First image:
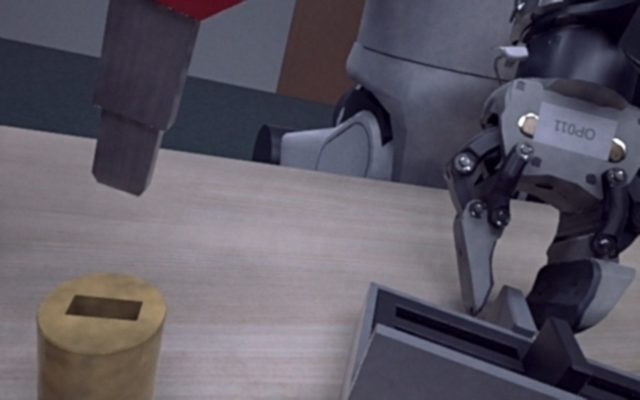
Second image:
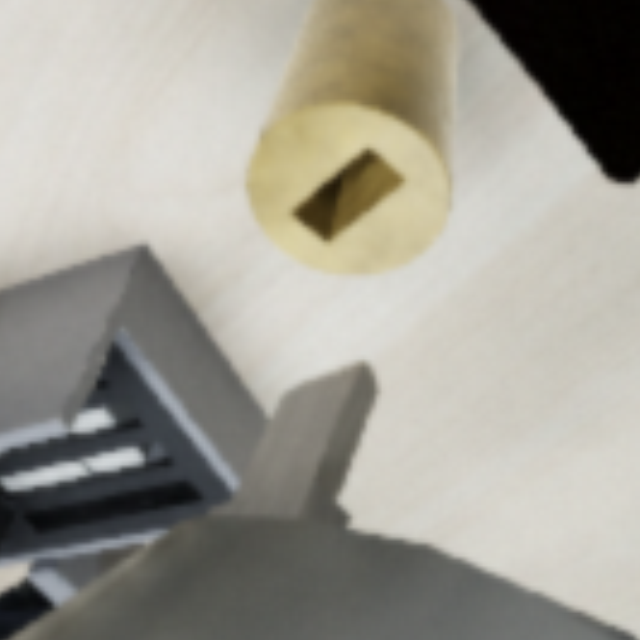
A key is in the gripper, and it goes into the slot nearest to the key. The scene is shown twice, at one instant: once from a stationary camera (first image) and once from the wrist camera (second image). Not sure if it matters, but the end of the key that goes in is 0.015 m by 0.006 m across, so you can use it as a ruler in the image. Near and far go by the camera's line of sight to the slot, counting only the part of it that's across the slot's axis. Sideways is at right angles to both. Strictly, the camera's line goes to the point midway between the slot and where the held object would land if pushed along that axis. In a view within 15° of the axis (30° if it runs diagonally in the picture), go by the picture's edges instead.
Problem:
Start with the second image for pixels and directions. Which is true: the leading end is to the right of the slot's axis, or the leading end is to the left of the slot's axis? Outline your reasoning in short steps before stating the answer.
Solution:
Leading end at (337, 374), slot at (346, 197)
Gap along the axis ≈ 32.0 mm
Pushed straight in, it lands at (365, 215)
Its miss has a component of 21.7 px right
Scale that way ≈ 7.01 px/mm
Offset = 21.7 / 7.01 = 3.1 mm
Final answer: right

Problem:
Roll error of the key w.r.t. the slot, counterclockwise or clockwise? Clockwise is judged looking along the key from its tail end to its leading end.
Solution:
clockwise

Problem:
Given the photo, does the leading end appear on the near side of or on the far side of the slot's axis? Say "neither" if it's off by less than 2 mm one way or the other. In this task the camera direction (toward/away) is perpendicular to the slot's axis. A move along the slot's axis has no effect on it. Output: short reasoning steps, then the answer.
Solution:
The second image: leading end at (337, 374), slot at (346, 197)
The first image: leading end at (119, 188), slot at (105, 307)
Let g be the gap along the axis, d the offset away from the second image's camera, and s the offset to the right in the second image
s ≈ 3.1 mm
In the second image it looks 20.2 mm out along the axis: 0.57 g + 0.82 d - 0.02 s = 20.2
In the first image it looks 1.1 mm across the axis (right is positive): 0.92 d - 0.39 s = 1.1
Solving: g = 31.9 mm, d = 2.5 mm
Final answer: far side
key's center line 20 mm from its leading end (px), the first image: (135, 112)
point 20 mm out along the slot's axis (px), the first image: (110, 241)
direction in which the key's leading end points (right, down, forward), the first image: [-0.39, 0.79, 0.48]
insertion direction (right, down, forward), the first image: [-0.26, 0.88, 0.41]
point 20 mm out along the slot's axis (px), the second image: (328, 286)
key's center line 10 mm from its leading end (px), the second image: (309, 438)
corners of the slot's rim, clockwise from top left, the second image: (289, 212), (368, 145), (407, 180), (327, 243)
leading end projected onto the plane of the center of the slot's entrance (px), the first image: (110, 297)

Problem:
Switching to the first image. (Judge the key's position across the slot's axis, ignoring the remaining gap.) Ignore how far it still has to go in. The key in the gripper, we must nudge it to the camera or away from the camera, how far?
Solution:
To the camera, 3.8 mm.

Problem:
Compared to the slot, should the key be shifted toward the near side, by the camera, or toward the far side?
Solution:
Toward the near side, 3.8 mm.
